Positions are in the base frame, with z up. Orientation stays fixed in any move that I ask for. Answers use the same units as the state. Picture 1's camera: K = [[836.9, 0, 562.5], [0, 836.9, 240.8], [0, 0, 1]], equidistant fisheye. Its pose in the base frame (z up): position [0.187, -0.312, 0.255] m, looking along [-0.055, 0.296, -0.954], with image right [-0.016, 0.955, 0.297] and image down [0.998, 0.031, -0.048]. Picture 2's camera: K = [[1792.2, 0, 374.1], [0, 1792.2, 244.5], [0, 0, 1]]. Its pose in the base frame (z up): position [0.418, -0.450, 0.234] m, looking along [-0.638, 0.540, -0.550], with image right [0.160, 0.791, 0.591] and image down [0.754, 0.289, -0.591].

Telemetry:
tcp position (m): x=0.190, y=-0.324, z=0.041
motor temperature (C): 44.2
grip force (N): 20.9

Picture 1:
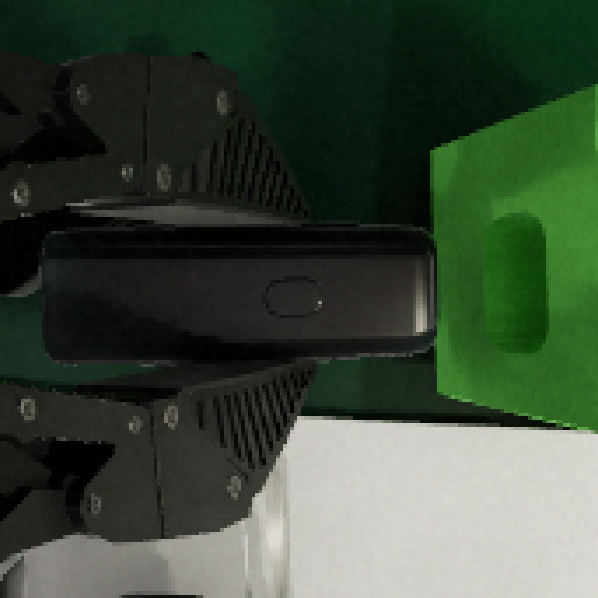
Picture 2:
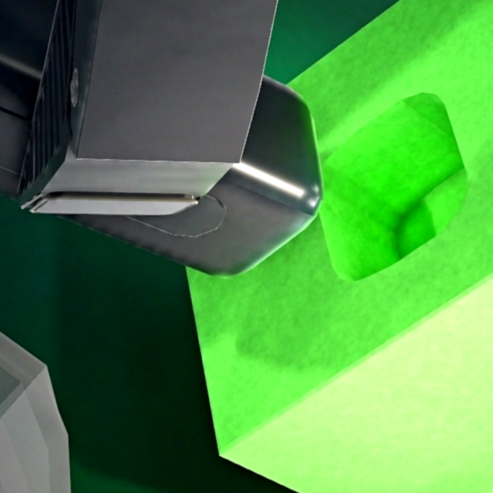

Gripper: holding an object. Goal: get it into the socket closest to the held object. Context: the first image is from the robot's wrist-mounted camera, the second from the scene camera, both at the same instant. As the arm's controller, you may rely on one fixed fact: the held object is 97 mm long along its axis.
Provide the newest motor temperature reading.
44.2 C

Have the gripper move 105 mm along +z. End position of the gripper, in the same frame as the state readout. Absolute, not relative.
x=0.190, y=-0.324, z=0.146
